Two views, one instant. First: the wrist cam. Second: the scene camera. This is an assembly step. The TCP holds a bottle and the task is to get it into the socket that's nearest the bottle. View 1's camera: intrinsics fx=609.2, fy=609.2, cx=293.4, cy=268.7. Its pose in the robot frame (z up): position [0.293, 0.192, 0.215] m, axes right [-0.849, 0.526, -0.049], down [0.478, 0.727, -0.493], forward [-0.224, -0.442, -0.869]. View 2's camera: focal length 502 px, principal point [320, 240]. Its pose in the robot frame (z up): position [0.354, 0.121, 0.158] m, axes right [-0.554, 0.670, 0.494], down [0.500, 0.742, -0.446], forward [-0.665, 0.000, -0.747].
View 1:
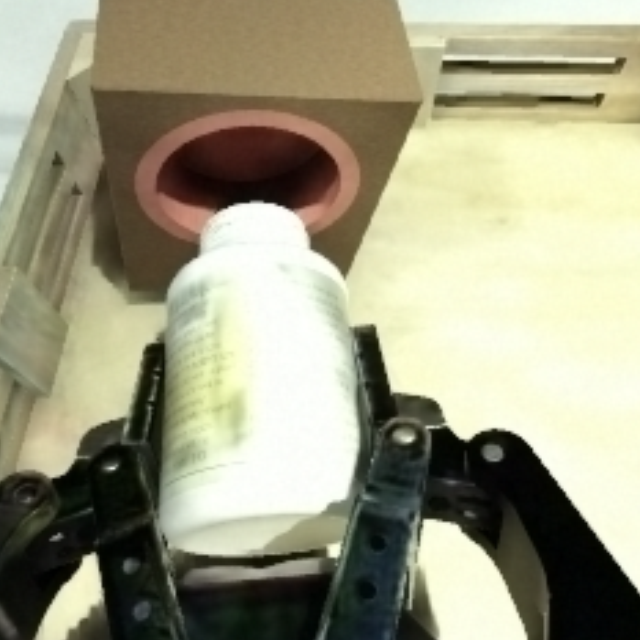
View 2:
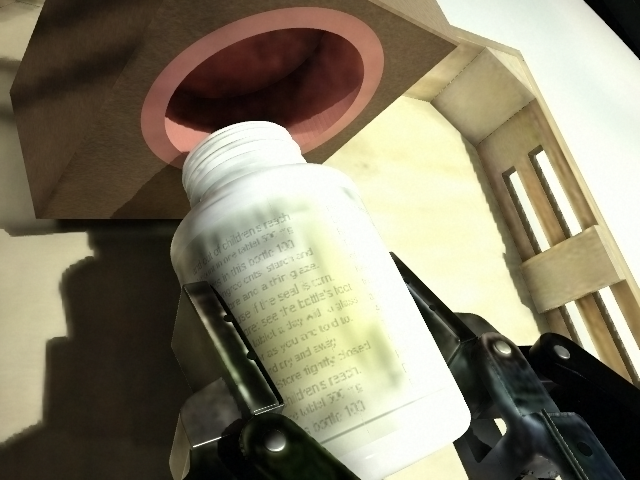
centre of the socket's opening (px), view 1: [249, 190]
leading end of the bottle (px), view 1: [254, 235]
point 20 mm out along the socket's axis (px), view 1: [253, 245]
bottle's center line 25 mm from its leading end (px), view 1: [257, 298]
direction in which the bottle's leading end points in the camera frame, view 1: [-0.08, -0.82, 0.57]
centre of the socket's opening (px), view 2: [268, 107]
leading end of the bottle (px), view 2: [239, 158]
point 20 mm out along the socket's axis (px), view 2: [293, 168]
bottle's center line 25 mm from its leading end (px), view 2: [267, 227]
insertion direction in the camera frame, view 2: [-0.35, -0.89, 0.30]
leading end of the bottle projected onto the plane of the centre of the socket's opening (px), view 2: [236, 152]
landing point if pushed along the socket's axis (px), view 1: [253, 229]
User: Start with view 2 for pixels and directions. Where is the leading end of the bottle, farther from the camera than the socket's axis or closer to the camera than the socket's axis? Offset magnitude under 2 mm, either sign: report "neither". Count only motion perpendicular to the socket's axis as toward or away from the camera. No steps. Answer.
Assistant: farther
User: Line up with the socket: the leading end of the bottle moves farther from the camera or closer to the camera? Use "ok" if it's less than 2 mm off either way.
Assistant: closer
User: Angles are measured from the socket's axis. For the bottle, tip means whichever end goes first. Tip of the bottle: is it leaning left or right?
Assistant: Left.
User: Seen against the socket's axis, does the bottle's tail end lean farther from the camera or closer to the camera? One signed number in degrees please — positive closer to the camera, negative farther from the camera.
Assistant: +4
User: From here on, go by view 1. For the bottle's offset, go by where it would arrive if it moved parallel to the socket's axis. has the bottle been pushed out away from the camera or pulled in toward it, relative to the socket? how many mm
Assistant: pushed out away from the camera, 21.6 mm
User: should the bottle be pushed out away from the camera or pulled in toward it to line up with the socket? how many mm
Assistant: pulled in toward the camera, 21.6 mm
